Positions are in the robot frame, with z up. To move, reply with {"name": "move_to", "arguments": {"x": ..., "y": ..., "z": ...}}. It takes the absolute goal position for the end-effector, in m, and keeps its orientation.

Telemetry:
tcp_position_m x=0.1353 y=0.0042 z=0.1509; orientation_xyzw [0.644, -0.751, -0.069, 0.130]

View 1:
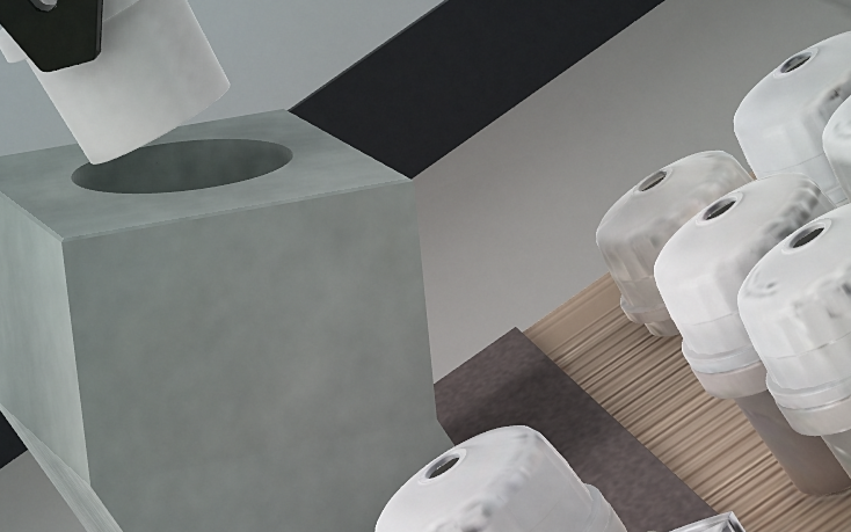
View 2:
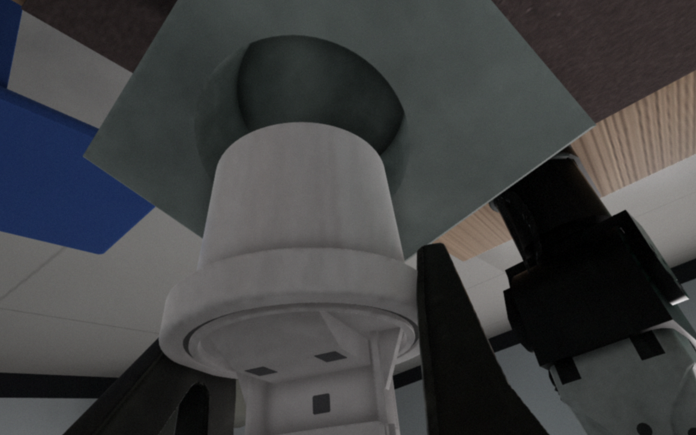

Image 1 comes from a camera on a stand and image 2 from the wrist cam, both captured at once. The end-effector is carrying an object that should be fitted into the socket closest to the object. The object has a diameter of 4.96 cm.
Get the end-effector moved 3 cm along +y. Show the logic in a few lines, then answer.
Now at x=0.1353 y=0.0042 z=0.1509
Move by x=0.0000 y=0.0300 z=0.0000
x: 0.1353 + 0.0000 = 0.1353
y: 0.0042 + 0.0300 = 0.0342
z: 0.1509 + 0.0000 = 0.1509
Answer: {"name": "move_to", "arguments": {"x": 0.1353, "y": 0.0342, "z": 0.1509}}
